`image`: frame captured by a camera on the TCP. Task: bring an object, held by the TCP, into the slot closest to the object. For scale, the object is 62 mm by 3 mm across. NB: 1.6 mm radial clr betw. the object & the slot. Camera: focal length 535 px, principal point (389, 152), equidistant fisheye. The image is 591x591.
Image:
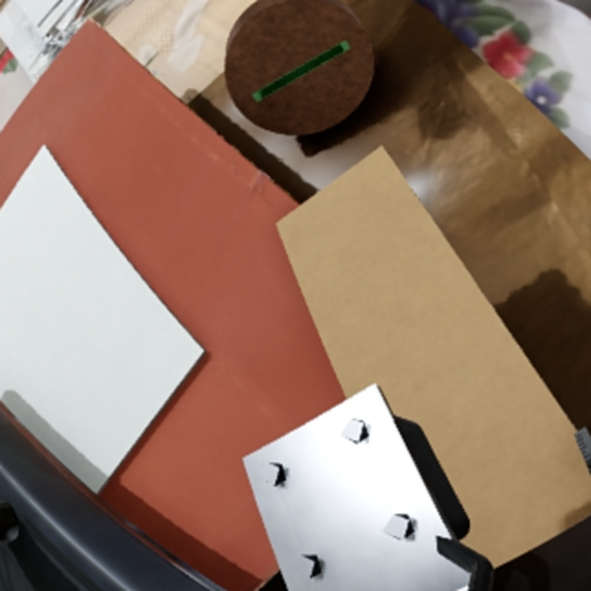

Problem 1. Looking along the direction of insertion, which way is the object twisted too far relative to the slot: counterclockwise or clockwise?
counterclockwise

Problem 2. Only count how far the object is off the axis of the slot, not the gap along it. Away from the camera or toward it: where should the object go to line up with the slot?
Away from it

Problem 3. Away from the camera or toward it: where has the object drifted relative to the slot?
Toward it

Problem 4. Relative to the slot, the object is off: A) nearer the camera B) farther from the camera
A

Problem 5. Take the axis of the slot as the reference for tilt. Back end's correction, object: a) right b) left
b

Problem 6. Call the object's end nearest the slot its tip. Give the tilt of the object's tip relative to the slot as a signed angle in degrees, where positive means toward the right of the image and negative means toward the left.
-8°

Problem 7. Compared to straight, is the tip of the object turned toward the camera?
Yes

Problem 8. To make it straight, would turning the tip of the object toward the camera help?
No
